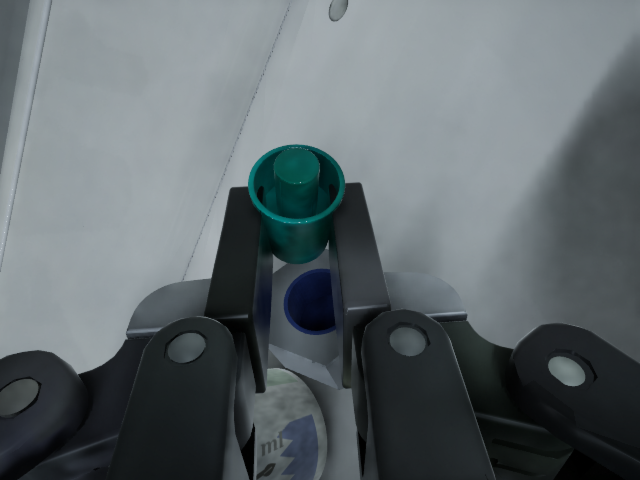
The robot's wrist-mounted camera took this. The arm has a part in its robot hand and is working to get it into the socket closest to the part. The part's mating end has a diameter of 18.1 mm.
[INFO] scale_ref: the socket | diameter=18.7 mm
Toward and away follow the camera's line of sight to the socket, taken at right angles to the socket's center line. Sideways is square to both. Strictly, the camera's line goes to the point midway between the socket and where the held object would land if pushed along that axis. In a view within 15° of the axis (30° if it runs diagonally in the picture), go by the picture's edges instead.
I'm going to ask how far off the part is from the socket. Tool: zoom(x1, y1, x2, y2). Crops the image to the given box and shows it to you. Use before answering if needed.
zoom(140, 120, 390, 370)
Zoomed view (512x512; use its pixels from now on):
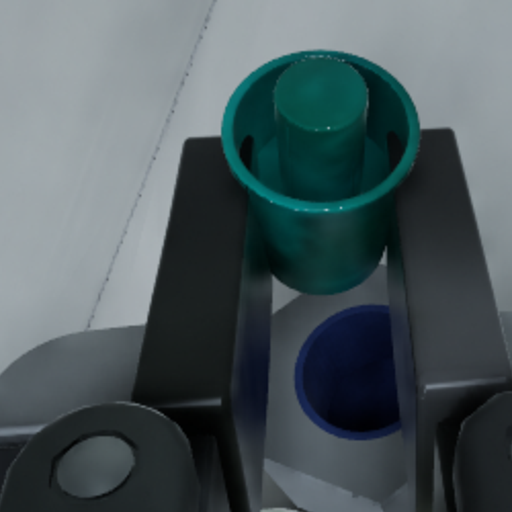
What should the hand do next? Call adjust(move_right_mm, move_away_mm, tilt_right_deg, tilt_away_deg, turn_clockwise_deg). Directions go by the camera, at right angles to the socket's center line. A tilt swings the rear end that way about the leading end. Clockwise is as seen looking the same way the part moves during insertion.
adjust(-1.7, -3.3, -10, 9, 0)
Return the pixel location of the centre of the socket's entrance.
(365, 369)
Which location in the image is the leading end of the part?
(322, 238)
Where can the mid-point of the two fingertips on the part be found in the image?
(325, 211)
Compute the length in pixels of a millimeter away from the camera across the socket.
6.3
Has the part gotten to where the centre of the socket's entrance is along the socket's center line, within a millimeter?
no
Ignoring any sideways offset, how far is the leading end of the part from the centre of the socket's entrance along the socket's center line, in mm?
29.1 mm
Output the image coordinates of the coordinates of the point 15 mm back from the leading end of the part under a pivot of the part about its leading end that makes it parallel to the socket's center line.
(289, 161)
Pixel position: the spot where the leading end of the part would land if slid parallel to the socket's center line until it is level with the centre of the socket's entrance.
(367, 345)
